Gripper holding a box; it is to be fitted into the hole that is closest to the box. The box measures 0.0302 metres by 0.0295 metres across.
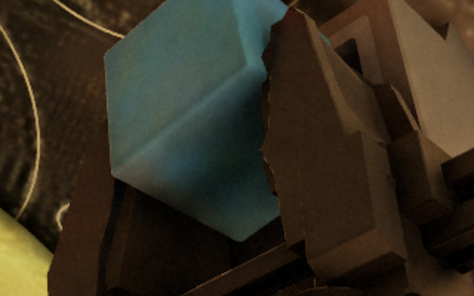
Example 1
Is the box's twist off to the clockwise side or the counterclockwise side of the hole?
counterclockwise
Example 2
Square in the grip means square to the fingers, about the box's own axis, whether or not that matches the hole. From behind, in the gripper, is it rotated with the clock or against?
against
